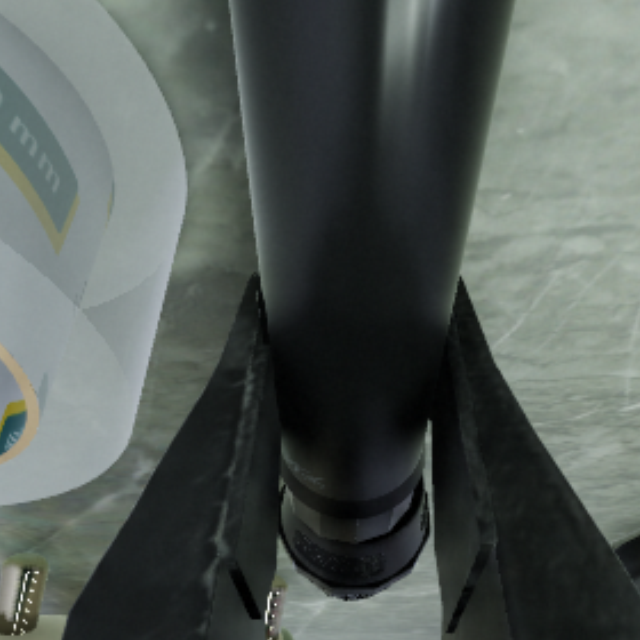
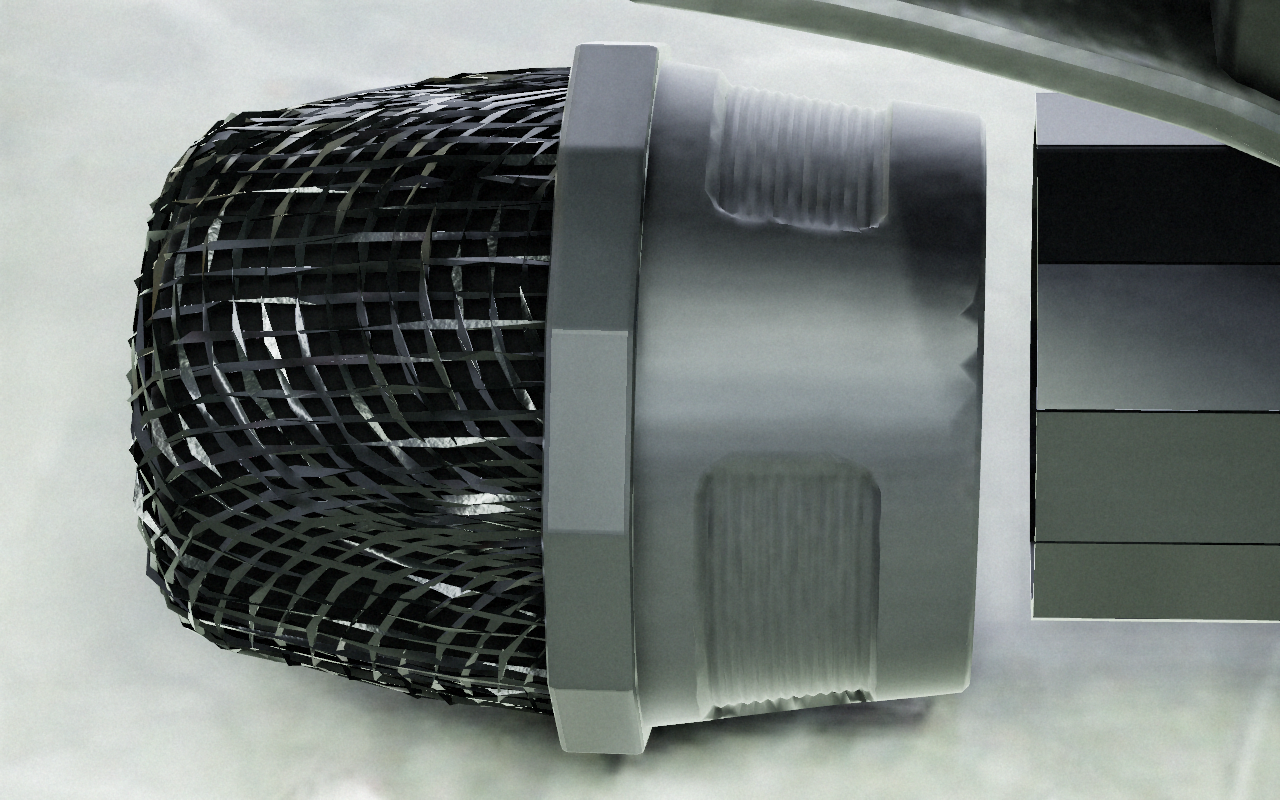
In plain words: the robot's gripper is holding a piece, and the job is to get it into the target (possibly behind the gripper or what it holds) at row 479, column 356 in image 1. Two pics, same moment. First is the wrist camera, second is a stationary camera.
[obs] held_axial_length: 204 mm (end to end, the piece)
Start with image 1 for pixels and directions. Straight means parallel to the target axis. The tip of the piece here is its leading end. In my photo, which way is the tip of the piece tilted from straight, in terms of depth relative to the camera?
Away from the camera

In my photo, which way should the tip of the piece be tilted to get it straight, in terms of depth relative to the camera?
Toward the camera

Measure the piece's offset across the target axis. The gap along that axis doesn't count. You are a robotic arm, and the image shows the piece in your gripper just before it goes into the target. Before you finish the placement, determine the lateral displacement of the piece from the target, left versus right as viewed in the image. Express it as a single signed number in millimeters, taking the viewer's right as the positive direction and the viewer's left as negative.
-2 mm

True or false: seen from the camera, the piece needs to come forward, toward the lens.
False

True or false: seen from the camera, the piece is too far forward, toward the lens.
True
